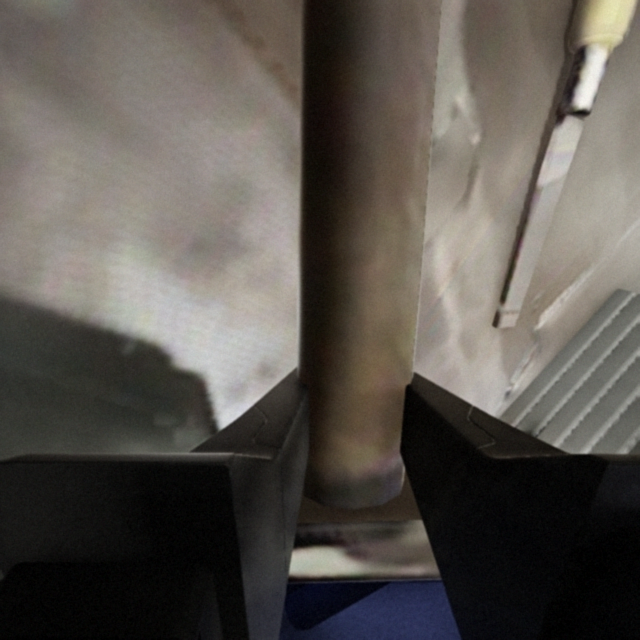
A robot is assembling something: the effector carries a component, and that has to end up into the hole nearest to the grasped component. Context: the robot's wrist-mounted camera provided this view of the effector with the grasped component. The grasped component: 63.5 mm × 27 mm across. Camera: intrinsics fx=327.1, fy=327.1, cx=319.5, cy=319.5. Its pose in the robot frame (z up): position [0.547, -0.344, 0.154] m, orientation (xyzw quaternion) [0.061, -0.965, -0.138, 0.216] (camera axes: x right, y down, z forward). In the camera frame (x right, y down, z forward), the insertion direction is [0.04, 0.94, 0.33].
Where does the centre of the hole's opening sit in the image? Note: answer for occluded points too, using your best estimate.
(367, 539)
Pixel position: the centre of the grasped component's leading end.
(365, 545)
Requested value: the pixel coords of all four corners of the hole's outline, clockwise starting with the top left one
(264, 541), (414, 476), (471, 536), (293, 638)
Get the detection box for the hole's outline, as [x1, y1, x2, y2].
[264, 476, 471, 638]
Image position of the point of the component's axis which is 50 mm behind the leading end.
(371, 421)
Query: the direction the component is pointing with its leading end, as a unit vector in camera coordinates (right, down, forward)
[0.01, 0.95, 0.32]
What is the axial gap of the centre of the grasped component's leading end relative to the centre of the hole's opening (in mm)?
2.8 mm
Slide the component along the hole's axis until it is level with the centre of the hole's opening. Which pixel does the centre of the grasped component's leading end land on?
(365, 550)
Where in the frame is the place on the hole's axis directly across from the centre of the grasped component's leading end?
(367, 533)
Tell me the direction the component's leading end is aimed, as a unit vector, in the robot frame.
[-0.21, 0.98, 0.00]
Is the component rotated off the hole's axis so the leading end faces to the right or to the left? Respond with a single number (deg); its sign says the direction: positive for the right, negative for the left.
-1.2
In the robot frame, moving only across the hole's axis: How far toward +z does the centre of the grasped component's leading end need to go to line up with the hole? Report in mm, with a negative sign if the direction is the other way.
-3.2
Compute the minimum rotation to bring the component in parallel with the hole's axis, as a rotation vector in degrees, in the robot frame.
[0, 0, 1]
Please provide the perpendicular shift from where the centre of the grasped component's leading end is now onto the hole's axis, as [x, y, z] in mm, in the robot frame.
[-2.7, -0.6, -3.2]
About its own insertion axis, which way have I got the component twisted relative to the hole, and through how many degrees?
Clockwise, through 23.4 degrees.
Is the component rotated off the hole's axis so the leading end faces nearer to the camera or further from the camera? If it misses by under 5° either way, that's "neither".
neither
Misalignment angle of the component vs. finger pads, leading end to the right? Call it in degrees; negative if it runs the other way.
1.1
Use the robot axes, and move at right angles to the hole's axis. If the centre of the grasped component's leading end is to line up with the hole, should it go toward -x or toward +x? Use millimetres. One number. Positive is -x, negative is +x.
2.7
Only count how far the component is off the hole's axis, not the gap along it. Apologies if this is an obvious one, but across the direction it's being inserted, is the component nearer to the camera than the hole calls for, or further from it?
nearer
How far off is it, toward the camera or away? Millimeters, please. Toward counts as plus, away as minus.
+4.2 mm
